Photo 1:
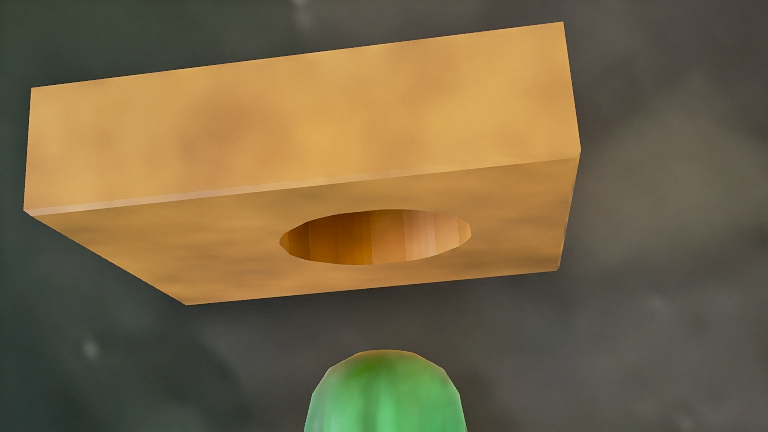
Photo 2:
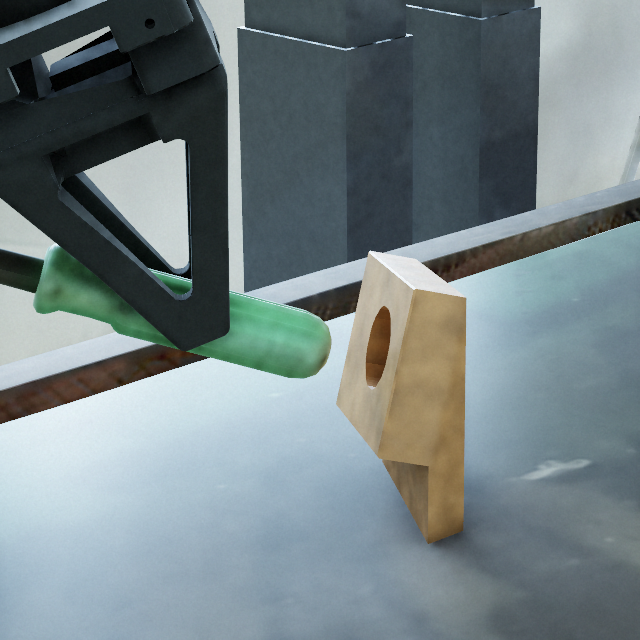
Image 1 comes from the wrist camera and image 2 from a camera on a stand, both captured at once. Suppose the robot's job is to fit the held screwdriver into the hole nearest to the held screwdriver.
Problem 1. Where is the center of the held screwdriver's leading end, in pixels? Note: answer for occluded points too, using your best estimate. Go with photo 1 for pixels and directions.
[386, 354]
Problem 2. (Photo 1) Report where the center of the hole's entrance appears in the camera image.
[376, 239]
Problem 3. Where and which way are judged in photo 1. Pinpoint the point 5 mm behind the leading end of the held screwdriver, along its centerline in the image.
[385, 394]
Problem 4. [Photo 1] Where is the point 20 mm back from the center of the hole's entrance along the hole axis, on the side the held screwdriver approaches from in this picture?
[386, 403]
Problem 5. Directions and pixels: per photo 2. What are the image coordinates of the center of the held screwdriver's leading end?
[328, 352]
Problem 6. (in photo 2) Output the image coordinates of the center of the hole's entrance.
[377, 347]
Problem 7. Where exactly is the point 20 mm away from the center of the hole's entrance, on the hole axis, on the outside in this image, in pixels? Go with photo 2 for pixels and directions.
[309, 336]
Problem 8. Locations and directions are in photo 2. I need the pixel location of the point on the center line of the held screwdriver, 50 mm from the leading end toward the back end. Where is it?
[156, 307]
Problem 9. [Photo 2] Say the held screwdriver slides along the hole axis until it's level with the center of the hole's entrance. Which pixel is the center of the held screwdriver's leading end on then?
[375, 360]
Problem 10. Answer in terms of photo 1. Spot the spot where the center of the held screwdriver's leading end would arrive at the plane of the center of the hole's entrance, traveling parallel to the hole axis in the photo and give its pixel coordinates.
[379, 247]
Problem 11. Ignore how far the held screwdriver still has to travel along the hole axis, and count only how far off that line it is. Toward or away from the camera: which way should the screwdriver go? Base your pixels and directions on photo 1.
Toward the camera
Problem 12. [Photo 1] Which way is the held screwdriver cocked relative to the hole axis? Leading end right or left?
right
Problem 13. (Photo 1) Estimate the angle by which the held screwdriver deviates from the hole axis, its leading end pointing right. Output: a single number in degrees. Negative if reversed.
+4
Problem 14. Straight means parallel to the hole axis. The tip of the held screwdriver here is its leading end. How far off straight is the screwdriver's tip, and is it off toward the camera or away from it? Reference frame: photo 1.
4°, away from the camera
